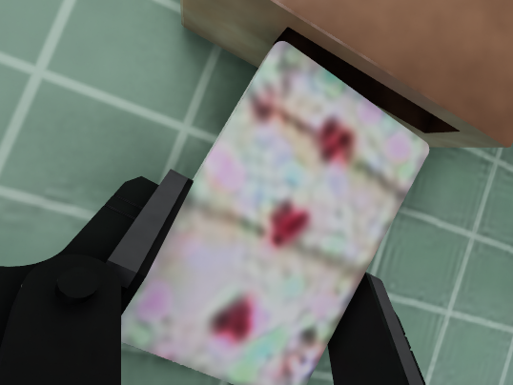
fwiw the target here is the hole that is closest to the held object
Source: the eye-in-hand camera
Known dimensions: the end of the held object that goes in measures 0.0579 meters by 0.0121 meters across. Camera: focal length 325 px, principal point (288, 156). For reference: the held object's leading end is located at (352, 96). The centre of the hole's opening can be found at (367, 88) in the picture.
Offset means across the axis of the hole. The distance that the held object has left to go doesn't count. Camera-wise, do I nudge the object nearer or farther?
nearer
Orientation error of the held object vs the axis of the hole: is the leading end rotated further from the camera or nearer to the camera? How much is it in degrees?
0°
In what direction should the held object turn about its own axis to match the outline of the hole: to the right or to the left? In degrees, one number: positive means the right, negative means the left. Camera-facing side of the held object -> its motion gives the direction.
2
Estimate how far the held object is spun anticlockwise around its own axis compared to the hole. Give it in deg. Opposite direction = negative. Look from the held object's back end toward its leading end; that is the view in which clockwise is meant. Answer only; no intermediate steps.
2
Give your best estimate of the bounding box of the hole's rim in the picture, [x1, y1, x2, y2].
[272, 26, 460, 133]
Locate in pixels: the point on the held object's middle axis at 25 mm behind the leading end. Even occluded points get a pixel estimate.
(313, 166)
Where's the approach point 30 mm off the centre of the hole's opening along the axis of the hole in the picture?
(329, 178)
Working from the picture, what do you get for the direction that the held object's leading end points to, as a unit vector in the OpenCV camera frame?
[0.50, -0.87, 0.08]
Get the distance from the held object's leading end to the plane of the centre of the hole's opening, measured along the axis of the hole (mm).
4
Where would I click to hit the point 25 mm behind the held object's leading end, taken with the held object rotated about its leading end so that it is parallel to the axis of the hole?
(320, 170)
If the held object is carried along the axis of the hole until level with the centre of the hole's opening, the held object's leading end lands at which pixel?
(357, 86)
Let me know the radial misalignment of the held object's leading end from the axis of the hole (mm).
4
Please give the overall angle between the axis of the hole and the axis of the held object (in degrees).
6
